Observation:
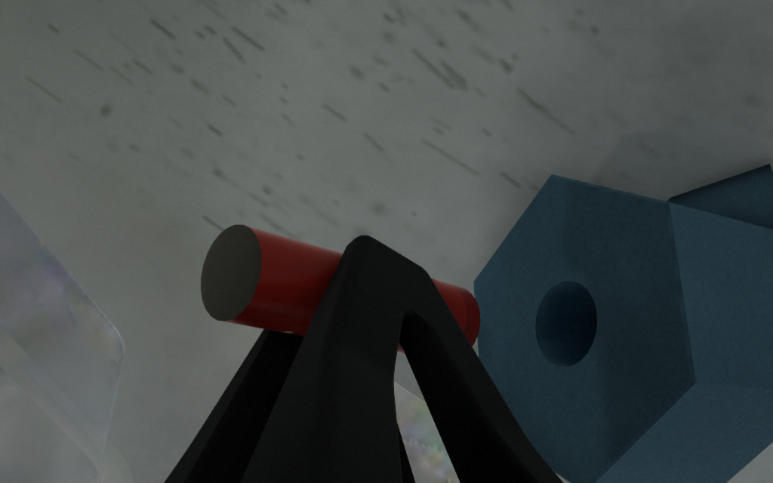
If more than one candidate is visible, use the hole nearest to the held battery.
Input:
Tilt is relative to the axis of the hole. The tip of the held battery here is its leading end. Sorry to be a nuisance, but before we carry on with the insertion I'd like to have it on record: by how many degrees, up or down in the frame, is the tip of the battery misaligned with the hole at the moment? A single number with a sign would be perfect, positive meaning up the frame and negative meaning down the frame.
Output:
-4°
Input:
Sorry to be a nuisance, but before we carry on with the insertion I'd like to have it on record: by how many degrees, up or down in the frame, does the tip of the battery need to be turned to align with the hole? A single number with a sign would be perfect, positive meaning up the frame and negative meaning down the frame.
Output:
+4°
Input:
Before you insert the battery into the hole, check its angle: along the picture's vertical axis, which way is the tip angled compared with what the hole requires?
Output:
Down
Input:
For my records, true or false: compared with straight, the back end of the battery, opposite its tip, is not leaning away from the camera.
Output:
True
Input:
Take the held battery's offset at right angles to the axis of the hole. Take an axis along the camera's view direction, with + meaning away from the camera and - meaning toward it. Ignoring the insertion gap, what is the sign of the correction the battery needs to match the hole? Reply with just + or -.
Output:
+
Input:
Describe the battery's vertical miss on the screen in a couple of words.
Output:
Too far down
